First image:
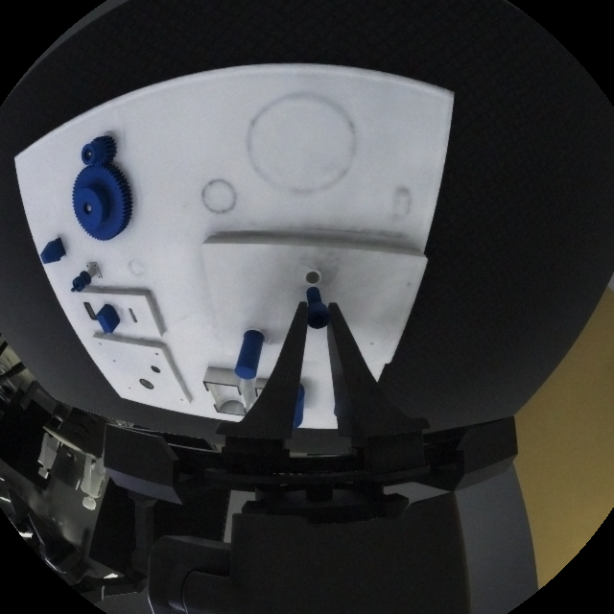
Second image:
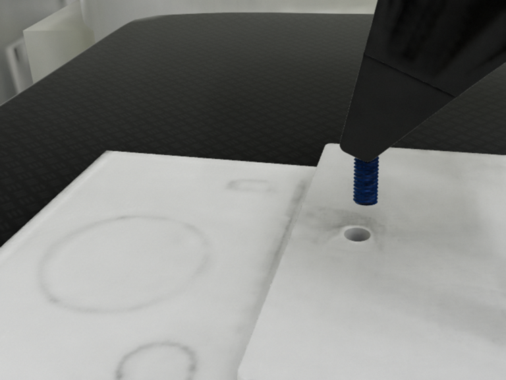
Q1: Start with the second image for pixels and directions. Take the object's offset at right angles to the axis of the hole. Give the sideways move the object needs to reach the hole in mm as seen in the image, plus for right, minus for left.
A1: -2.2 mm
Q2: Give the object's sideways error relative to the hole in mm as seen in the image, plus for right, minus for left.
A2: +2.2 mm
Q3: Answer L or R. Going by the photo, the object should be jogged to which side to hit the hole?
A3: L
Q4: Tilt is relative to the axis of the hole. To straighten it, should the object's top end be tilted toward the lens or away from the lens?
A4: Toward the lens, 7 degrees.
